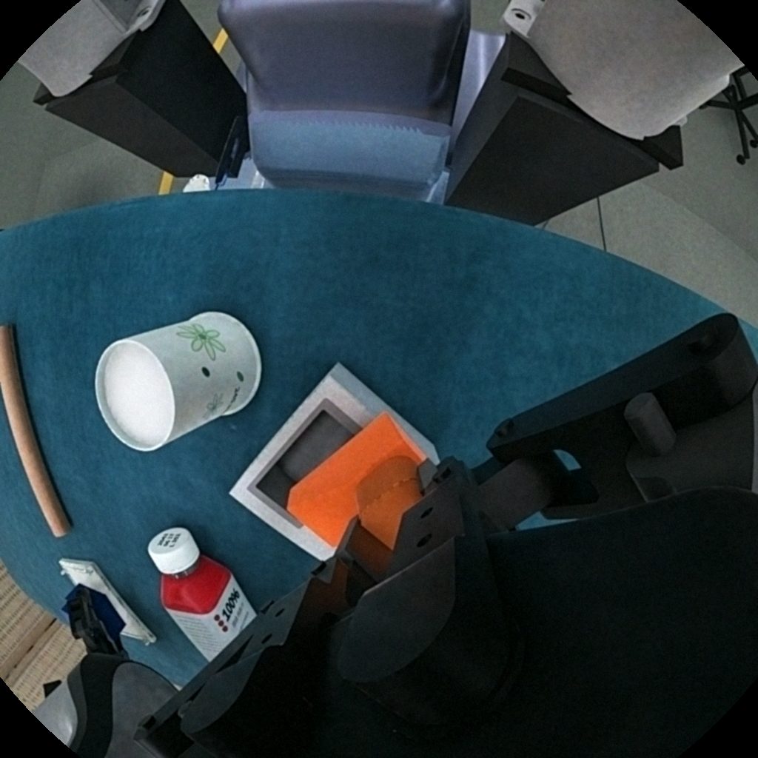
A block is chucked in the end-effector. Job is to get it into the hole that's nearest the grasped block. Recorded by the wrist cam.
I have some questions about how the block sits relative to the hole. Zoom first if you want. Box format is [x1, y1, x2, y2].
[210, 240, 570, 600]
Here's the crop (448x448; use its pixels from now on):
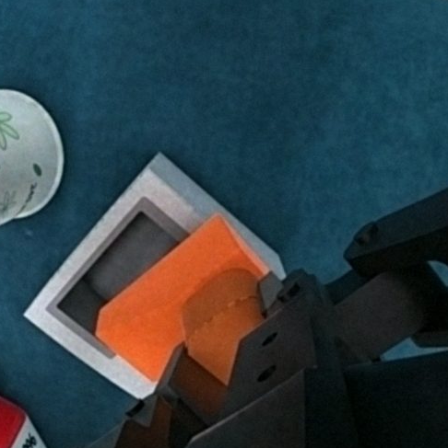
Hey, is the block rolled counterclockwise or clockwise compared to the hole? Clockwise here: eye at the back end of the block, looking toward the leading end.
clockwise
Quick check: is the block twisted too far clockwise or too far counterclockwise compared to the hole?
clockwise
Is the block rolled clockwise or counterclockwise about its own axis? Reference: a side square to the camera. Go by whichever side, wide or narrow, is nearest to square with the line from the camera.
counterclockwise
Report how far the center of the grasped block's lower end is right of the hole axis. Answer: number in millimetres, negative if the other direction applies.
24.2
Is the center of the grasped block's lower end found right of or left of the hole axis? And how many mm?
24.2 mm right
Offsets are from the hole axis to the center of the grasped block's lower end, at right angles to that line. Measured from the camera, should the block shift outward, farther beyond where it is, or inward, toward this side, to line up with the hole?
Outward
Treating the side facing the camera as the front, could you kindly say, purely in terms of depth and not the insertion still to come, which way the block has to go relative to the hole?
Toward the back
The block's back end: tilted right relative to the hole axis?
yes
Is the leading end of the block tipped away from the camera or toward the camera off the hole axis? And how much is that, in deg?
4° away
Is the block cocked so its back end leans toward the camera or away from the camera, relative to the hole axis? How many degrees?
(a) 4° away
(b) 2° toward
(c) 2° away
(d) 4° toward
d
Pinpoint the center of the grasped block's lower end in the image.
[182, 290]
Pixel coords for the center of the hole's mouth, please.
[124, 286]
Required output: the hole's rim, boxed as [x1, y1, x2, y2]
[55, 209, 203, 350]
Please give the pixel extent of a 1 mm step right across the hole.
2.2
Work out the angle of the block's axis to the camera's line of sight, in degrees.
27
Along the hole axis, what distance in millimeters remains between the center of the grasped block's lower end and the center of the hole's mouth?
14.8 mm
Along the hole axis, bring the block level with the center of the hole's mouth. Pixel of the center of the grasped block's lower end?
[184, 274]
